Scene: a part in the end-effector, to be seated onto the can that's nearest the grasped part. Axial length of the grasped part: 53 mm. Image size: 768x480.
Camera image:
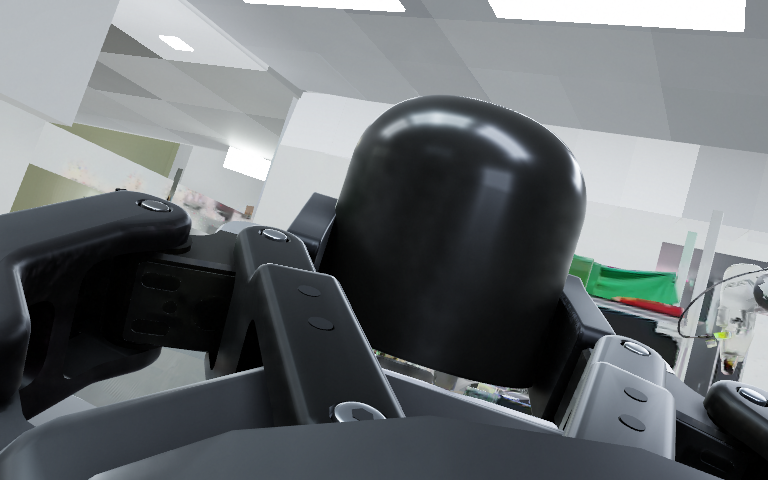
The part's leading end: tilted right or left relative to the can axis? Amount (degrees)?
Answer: left, 1°
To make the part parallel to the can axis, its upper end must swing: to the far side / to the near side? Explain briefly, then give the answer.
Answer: If it were straight, the part would be seen about 90° from end-on
It's seen about 82° from end-on
Its upper end leans 90 - 82 = 8° to the near side, so its leading end points to the far side
=> far side
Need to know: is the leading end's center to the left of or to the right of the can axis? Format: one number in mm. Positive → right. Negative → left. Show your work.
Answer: Leading end at [416, 343], can at [398, 362]
Gap along the axis ≈ 5.0 mm
Pushed straight on, it lands at [409, 366]
Its miss has a component of 12.0 px right
Scale that way ≈ 4.55 px/mm
Offset = 12.0 / 4.55 = 2.6 mm
=> 2.6
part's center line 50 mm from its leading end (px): [486, 126]
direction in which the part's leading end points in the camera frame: [-0.30, 0.95, 0.01]
